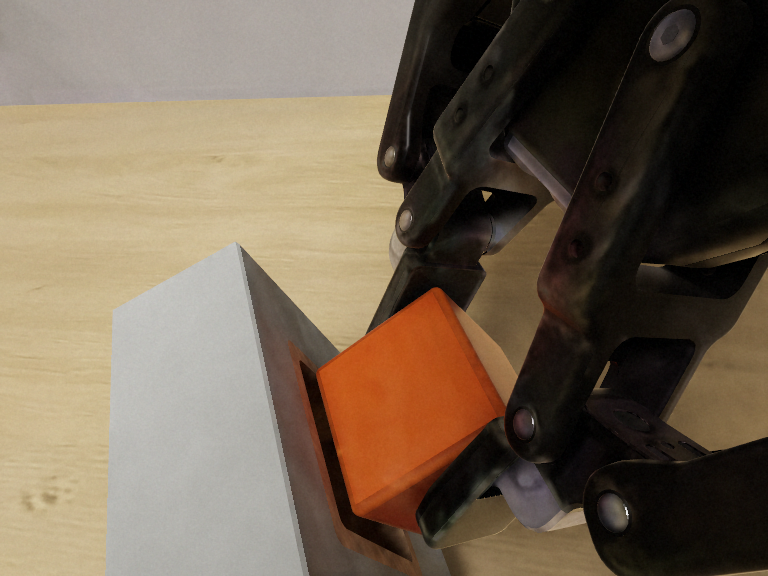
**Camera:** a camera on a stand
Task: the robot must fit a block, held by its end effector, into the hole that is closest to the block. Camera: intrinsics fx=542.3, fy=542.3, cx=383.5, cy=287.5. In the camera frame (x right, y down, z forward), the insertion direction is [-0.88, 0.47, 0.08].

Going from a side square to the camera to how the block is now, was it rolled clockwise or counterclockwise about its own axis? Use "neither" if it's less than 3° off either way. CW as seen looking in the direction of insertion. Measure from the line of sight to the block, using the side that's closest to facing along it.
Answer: Clockwise

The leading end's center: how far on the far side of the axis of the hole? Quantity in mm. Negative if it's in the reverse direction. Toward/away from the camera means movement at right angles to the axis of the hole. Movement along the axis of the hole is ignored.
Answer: +3

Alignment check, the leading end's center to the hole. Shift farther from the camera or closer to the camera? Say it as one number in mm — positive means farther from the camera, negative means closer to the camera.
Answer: -3

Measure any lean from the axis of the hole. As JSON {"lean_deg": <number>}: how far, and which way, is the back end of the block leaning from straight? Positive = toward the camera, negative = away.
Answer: {"lean_deg": 10}

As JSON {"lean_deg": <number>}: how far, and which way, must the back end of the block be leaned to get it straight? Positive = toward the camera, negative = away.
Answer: {"lean_deg": -10}

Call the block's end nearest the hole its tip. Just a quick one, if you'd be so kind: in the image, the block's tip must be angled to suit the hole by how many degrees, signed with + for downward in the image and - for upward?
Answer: -5°

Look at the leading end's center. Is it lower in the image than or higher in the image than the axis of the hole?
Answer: Lower

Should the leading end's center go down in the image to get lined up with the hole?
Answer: No
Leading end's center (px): x=375, y=457
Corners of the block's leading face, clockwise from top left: x=311, y=369, x=392, y=416, x=438, y=543, x=349, y=518
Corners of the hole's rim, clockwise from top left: x=297, y=357, x=366, y=421, x=414, y=563, x=342, y=526
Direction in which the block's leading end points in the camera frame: [-0.79, 0.57, 0.23]
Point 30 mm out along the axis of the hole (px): x=463, y=408
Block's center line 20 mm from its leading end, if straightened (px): x=444, y=421
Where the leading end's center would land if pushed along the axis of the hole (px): x=361, y=464
